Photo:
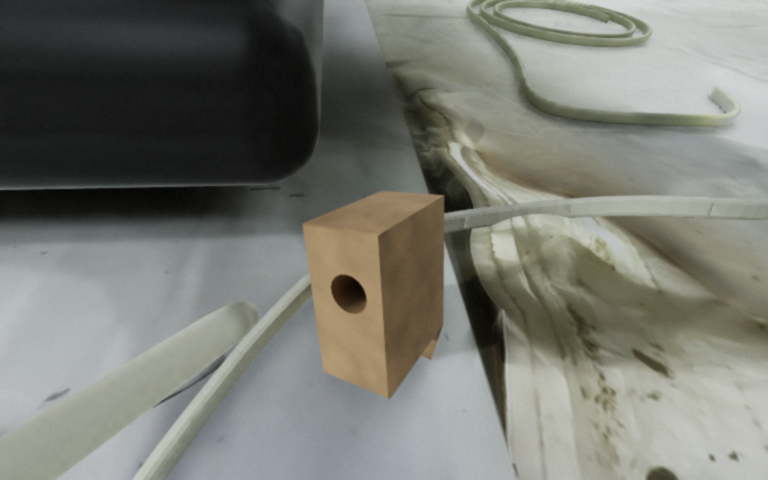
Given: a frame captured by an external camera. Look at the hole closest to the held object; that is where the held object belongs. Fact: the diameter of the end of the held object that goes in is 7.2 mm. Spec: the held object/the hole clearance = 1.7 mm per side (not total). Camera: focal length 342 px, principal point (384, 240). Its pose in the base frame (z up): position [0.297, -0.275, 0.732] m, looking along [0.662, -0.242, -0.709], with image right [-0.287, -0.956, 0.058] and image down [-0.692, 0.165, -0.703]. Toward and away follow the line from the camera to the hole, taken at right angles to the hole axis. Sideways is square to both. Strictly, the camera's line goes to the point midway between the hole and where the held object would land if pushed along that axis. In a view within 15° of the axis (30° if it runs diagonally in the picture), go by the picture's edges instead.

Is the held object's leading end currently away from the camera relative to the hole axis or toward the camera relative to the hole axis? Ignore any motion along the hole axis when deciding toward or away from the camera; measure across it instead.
Away

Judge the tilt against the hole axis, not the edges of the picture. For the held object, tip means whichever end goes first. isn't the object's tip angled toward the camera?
no

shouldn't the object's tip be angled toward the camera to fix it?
yes

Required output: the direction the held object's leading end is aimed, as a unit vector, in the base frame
[0.68, -0.63, -0.38]

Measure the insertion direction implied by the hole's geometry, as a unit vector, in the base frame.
[0.61, -0.73, -0.31]

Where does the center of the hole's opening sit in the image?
(348, 294)

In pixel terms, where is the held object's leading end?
(251, 309)

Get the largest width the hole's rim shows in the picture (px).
43 px

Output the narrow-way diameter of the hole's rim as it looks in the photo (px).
30 px

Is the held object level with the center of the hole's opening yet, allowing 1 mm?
No

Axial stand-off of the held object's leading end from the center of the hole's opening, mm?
21.2 mm

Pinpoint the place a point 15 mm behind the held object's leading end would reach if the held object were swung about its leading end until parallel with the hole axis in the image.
(175, 355)

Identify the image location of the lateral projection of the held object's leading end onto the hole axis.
(282, 344)

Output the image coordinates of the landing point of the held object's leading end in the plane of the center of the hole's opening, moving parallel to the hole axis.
(322, 267)
